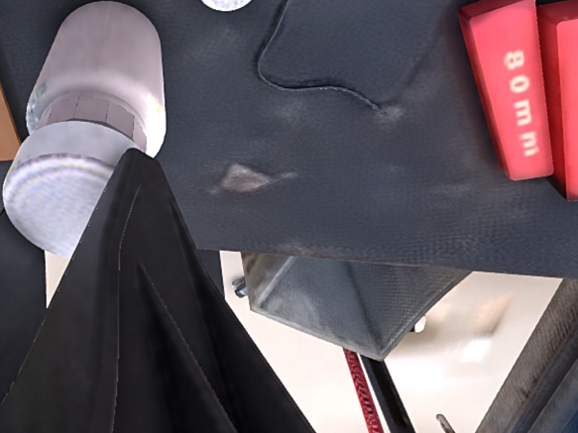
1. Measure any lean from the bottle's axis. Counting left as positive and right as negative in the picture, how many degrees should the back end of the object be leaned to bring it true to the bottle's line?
-2°

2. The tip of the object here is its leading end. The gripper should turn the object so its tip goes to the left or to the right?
So the tip goes to the left.

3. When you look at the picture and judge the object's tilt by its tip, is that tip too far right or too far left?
The tip is too far right.
